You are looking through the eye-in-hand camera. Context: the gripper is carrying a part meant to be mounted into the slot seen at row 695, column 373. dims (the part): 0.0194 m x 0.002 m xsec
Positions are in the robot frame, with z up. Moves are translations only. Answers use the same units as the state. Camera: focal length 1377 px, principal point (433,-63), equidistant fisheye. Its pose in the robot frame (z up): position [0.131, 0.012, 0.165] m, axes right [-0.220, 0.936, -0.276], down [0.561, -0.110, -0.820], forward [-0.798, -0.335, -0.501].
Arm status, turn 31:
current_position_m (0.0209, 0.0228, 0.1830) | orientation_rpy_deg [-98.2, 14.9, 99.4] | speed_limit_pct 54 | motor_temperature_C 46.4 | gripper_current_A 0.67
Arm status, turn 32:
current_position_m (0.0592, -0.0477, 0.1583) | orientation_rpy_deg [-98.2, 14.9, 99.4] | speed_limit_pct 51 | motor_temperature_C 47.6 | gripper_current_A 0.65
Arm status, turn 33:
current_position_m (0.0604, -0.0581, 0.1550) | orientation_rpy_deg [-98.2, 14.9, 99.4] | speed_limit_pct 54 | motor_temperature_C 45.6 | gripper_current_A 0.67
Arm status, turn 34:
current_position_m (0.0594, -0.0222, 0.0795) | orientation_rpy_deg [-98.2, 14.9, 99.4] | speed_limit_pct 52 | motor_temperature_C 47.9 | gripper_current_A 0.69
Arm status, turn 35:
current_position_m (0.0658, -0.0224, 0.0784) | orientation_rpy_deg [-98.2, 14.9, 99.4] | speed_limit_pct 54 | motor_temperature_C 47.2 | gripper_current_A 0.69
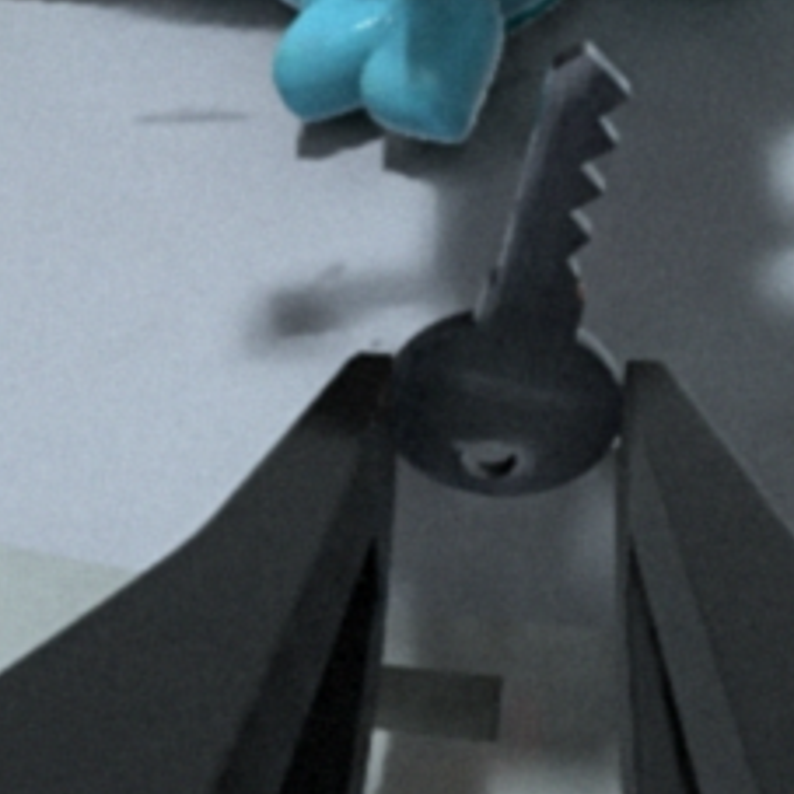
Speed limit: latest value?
54%
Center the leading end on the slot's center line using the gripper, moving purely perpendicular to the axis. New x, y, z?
(0.0749, -0.0287, 0.0806)
